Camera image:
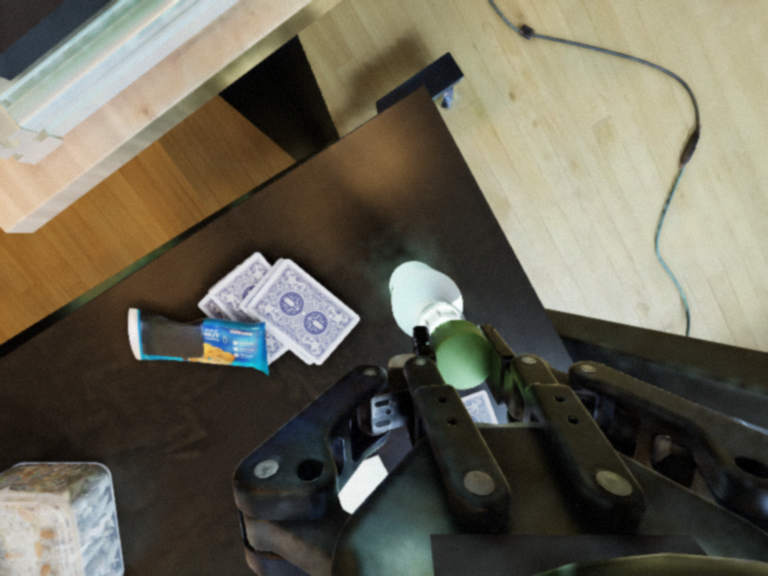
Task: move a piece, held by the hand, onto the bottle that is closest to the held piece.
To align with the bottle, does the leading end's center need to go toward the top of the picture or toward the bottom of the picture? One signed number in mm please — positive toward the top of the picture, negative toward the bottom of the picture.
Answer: 3.6
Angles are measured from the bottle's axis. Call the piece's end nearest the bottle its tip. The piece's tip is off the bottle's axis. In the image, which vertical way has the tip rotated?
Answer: Up
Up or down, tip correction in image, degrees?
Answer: Down 5°
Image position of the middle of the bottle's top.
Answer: (447, 335)
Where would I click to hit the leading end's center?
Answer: (455, 346)
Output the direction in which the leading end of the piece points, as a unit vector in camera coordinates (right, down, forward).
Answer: [0.02, -0.25, 0.97]
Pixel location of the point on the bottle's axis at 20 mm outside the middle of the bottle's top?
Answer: (457, 350)
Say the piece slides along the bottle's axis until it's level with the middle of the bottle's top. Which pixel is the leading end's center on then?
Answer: (453, 342)
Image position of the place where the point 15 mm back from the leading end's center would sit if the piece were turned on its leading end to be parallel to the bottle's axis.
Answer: (464, 358)
